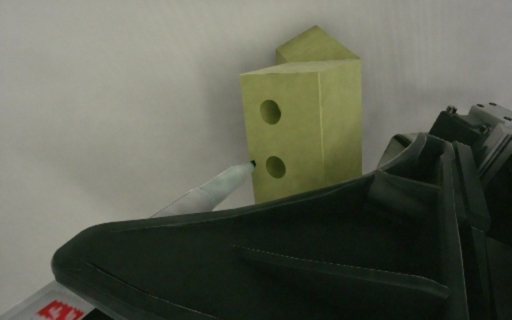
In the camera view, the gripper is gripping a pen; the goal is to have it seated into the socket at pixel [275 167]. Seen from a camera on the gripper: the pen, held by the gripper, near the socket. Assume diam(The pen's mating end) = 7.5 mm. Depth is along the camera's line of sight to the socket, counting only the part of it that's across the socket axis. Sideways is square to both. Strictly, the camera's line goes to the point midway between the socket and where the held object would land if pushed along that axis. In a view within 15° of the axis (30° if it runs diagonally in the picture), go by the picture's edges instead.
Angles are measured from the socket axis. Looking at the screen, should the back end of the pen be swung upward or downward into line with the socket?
upward

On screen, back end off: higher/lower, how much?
Lower, 4°

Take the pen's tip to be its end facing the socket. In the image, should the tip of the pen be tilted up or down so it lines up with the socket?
down

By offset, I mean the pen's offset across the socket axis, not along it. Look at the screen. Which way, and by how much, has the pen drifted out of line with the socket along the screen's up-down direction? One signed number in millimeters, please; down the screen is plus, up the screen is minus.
-5.6 mm

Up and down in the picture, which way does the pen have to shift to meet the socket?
Down

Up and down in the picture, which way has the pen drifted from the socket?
Up

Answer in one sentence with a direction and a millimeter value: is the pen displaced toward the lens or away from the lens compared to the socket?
It is displaced 6.4 mm away from the lens.

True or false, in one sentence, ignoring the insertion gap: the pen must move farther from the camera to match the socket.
False, it must not move farther from the camera.

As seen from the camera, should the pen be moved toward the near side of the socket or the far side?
near

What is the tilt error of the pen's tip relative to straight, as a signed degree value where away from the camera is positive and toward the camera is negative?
+3°

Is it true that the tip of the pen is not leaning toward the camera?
Yes
